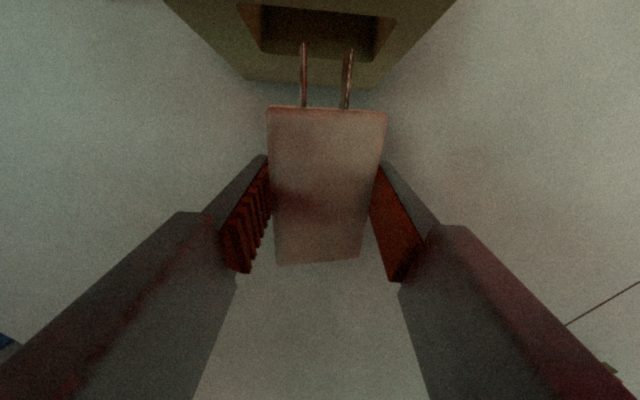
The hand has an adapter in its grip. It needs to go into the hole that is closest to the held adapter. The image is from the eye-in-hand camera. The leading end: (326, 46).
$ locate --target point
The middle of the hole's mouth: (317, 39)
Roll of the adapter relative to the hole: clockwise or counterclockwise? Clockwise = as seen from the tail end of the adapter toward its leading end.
clockwise
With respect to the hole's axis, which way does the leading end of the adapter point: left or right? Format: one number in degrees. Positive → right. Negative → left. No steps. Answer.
-1.4
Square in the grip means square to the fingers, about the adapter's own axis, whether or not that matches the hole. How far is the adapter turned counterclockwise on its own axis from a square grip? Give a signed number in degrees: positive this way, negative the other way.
-12.2
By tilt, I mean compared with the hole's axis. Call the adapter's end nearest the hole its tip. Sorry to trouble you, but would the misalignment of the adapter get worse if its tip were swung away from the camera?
No
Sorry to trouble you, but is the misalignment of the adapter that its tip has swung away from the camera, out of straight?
No
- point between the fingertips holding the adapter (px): (322, 177)
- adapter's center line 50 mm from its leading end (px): (317, 207)
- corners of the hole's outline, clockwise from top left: (232, 1), (400, 18), (371, 63), (262, 53)
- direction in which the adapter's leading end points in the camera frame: [0.06, -0.88, -0.47]
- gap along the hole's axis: 1.3 mm
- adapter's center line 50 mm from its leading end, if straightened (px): (314, 220)
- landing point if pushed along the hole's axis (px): (327, 40)
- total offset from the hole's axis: 2.7 mm
